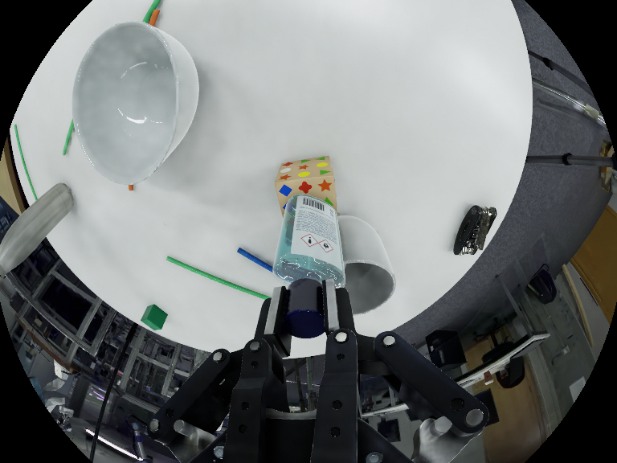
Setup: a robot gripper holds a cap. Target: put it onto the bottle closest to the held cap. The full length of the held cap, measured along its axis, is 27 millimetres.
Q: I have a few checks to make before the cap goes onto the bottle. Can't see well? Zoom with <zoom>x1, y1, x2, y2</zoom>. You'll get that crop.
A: <zoom>260, 260, 360, 360</zoom>
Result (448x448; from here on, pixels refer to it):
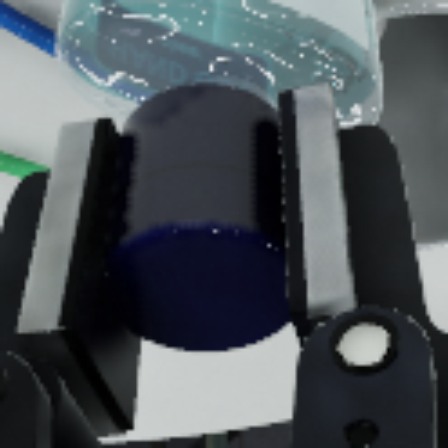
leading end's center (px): [206, 148]
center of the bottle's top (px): [222, 111]
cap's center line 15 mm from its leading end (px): [204, 227]
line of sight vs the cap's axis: 42°
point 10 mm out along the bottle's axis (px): [221, 168]
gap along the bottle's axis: 6.5 mm
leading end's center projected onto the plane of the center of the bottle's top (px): [207, 112]
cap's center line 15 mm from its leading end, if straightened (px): [202, 240]
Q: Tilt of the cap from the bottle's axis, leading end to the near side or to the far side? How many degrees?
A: 11° to the far side
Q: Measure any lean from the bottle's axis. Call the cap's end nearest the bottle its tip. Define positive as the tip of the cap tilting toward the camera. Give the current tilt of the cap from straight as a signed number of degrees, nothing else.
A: -11
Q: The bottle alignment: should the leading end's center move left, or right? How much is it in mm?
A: 2.1 mm right
